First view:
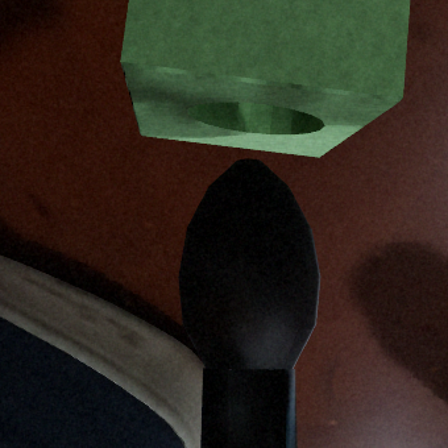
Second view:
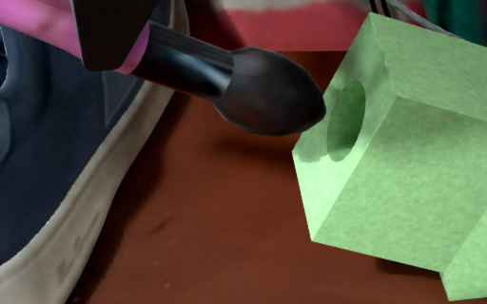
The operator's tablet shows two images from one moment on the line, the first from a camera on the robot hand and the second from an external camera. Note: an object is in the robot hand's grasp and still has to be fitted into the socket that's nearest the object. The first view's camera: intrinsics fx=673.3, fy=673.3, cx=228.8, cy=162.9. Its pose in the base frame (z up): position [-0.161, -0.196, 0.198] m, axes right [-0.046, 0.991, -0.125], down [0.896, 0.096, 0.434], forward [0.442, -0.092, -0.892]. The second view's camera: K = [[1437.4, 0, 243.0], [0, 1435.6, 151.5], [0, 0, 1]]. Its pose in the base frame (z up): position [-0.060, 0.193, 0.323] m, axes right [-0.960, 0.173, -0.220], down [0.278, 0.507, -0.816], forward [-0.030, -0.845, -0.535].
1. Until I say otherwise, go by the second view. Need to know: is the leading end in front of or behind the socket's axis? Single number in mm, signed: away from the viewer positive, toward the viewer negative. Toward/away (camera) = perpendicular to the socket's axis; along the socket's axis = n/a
0

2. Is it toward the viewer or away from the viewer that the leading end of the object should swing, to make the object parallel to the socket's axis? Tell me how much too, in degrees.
toward, 9 deg

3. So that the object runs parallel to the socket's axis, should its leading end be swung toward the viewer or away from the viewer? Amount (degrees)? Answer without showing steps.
toward, 9 deg

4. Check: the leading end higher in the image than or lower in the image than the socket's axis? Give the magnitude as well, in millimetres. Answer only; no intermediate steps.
0 mm

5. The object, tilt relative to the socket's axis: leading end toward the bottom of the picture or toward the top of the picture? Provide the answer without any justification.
down
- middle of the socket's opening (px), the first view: [255, 119]
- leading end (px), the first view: [248, 162]
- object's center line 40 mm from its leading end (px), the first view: [248, 371]
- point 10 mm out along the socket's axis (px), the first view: [250, 168]
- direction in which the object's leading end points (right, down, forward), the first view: [0.01, -0.96, 0.28]
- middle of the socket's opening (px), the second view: [345, 120]
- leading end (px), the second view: [321, 113]
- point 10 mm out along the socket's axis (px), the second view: [318, 113]
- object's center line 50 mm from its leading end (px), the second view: [190, 65]
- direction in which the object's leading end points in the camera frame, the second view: [0.84, 0.28, 0.47]
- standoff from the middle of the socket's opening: 9 mm
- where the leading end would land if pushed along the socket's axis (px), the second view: [345, 120]
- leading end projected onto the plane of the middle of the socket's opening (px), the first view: [253, 119]

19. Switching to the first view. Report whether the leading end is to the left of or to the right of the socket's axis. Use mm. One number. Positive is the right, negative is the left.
0

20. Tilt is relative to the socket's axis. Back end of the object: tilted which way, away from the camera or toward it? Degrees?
Toward the camera, 8°
